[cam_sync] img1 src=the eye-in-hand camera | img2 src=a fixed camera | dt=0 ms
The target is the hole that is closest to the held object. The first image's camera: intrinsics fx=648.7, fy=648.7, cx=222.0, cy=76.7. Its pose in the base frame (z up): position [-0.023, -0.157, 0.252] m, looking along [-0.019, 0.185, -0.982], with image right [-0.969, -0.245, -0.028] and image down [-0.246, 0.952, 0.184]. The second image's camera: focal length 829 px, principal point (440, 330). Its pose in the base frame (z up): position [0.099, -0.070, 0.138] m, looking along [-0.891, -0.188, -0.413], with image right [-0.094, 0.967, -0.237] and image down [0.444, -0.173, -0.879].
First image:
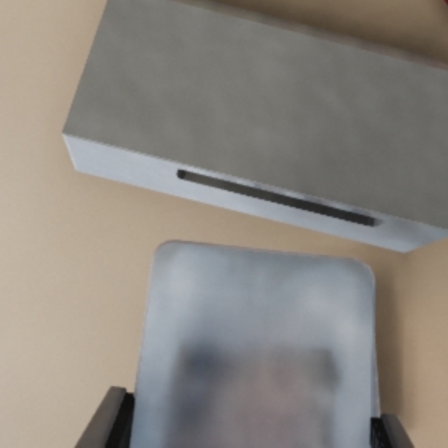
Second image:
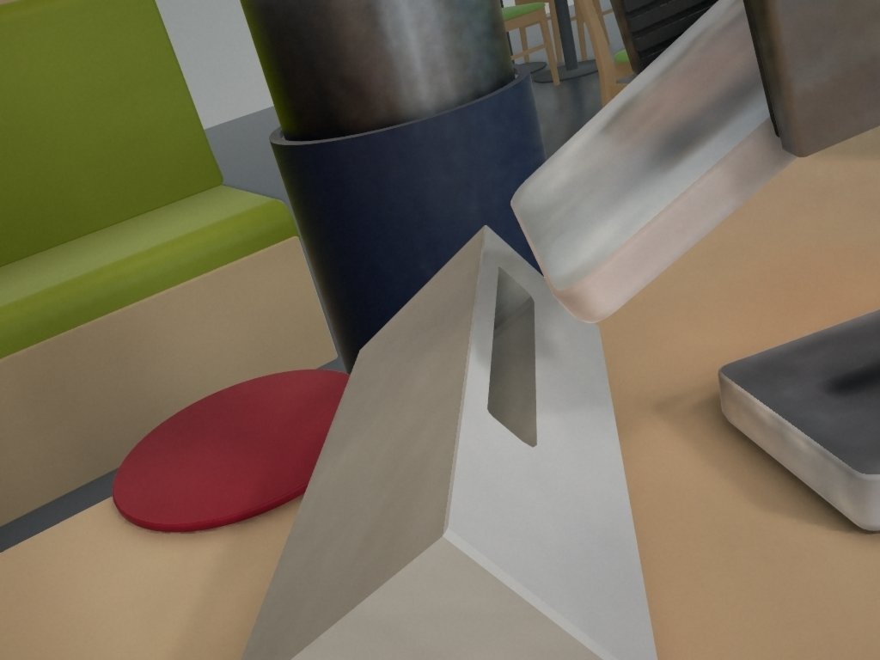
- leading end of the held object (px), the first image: (263, 249)
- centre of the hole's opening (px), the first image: (279, 199)
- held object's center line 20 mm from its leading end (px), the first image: (258, 324)
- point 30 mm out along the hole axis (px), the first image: (260, 298)
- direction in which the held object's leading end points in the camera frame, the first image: [0.10, -0.94, 0.33]
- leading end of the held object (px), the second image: (540, 256)
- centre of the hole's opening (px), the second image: (514, 344)
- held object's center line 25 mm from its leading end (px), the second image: (642, 164)
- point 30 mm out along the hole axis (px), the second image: (624, 245)
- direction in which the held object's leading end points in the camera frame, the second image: [-0.72, 0.65, 0.25]
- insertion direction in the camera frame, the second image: [-0.66, 0.64, 0.39]
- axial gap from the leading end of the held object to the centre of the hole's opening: 18.1 mm
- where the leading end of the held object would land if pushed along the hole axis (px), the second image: (475, 317)
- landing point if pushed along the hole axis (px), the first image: (275, 188)
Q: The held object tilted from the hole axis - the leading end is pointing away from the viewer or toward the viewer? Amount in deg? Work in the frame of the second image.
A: 8° toward
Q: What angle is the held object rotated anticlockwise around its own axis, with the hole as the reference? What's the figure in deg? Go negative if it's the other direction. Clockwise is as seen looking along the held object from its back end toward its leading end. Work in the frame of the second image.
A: +5
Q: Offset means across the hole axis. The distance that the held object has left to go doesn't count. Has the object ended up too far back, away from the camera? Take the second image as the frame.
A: No
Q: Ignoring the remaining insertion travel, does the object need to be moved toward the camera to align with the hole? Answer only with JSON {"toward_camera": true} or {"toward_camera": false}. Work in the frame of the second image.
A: {"toward_camera": false}
